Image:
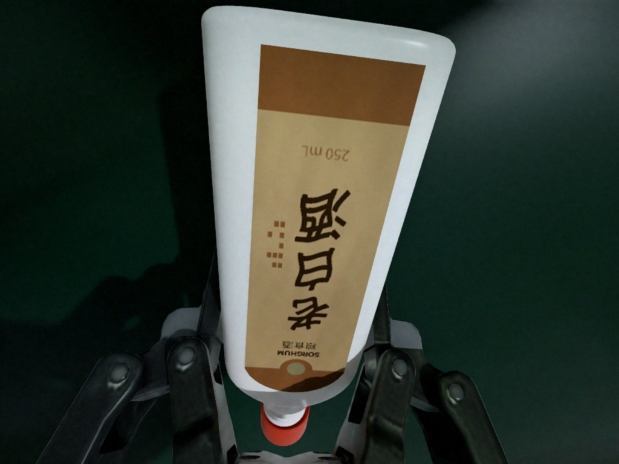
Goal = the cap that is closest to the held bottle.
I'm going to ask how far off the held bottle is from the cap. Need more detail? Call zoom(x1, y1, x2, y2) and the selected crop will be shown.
zoom(180, 264, 380, 464)
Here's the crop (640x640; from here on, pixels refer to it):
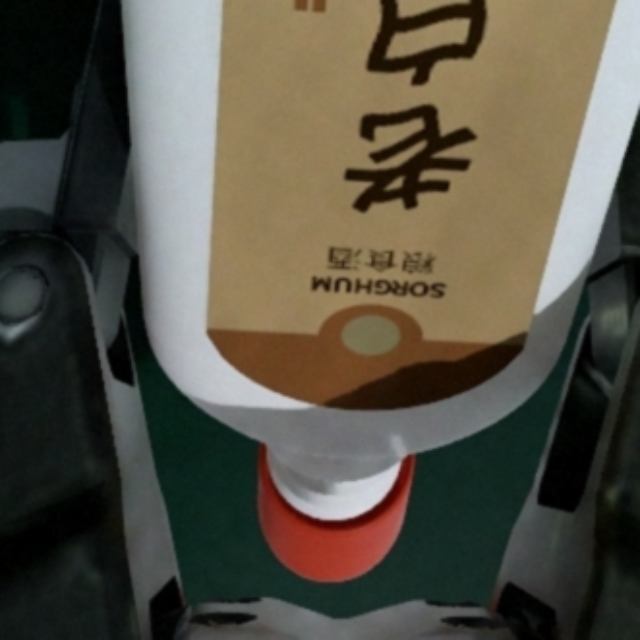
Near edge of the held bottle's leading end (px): (326, 523)

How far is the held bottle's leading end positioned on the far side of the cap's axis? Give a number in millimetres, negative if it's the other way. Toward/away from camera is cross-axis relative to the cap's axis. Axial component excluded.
-2.4
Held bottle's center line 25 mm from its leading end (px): (343, 370)

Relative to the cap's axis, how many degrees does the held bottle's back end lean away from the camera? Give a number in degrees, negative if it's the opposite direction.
-2

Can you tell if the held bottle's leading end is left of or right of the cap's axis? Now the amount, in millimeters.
0.5 mm left
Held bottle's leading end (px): (334, 451)
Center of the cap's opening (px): (337, 448)
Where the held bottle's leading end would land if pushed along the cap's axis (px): (333, 461)
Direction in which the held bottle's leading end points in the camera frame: [-0.11, 0.86, 0.50]
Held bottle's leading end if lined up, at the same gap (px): (339, 438)
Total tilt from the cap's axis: 2 degrees
